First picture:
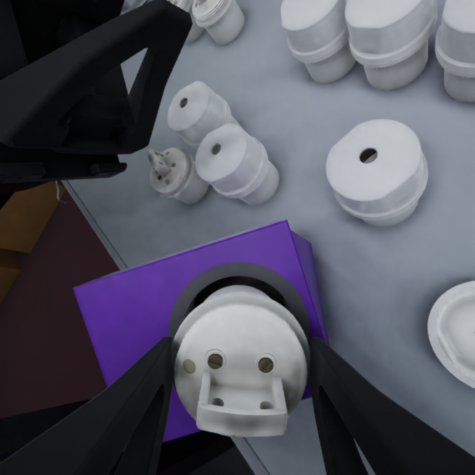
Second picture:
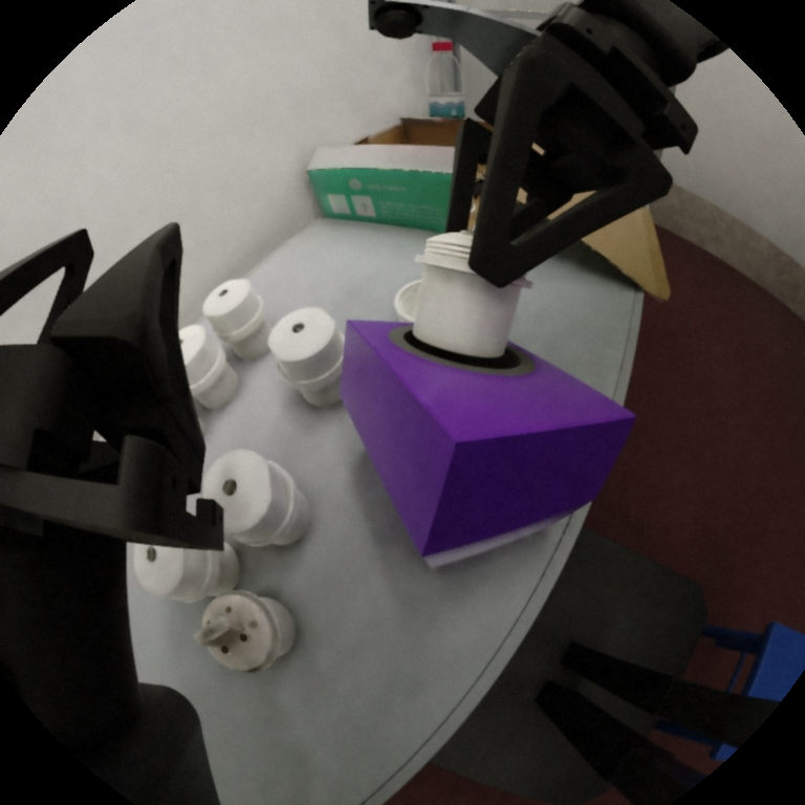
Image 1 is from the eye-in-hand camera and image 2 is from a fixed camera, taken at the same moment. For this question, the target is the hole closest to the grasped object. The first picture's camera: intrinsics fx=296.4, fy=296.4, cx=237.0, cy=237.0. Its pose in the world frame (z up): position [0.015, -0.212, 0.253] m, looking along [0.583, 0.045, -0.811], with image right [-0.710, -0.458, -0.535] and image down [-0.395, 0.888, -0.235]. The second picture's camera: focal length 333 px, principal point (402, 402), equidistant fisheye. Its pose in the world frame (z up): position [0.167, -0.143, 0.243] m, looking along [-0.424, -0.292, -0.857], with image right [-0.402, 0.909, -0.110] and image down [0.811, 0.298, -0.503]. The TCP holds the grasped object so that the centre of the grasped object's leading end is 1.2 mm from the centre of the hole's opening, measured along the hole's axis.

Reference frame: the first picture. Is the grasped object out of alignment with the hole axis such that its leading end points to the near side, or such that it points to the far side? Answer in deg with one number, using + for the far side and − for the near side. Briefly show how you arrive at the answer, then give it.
Leading end at (238, 327)
50 mm back along its center line: (241, 393)
If it were straight, that would be at (238, 388)
The difference has a component of 4.2 px to the far side
At about 3.39 px/mm, that's 4.2 / 3.39 = 1.2 mm
Its back end leans asin(1.2 / 50) = 1° that way, so its leading end points to the near side
So: -1
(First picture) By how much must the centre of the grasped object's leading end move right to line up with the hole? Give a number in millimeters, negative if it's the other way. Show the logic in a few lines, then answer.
Leading end at (238, 327), hole at (239, 332)
Gap along the axis ≈ 1.2 mm
Pushed straight in, it lands at (238, 326)
Its miss has a component of 0.7 px left
Scale that way ≈ 2.17 px/mm
Offset = 0.7 / 2.17 = 0.3 mm
So: 0.3
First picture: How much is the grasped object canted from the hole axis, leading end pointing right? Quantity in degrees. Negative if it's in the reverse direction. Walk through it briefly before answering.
Leading end at (238, 327)
50 mm back along its center line: (241, 393)
If it were straight, that would be at (238, 388)
The difference has a component of 3.8 px right
At about 3.48 px/mm, that's 3.8 / 3.48 = 1.1 mm
Its back end leans asin(1.1 / 50) = 1° that way, so its leading end points left
So: -1
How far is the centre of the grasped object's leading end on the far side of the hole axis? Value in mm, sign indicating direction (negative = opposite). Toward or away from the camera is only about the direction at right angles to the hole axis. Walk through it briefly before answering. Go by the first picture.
The first picture: leading end at (238, 327), hole at (239, 332)
The second picture: leading end at (458, 342), hole at (463, 345)
Let g be the gap along the axis, d the offset away from the first picture's camera, and s the offset to the right in the first picture
s ≈ -0.3 mm
In the first picture it looks -2.0 mm out along the axis: 0.35 g + 0.94 d = -2.0
In the second picture it looks 0.9 mm out along the axis: 0.97 g + 0.07 d + 0.23 s = 0.9
Solving: g = 1.2 mm, d = -2.6 mm
So: -2.6
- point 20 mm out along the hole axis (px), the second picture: (472, 301)
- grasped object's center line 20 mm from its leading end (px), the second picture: (468, 297)
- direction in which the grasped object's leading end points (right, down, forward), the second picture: [-0.17, 0.89, 0.41]
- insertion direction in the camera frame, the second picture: [-0.15, 0.89, 0.44]
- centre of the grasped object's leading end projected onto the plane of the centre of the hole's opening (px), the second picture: (457, 345)
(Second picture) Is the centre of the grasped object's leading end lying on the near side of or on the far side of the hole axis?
near side
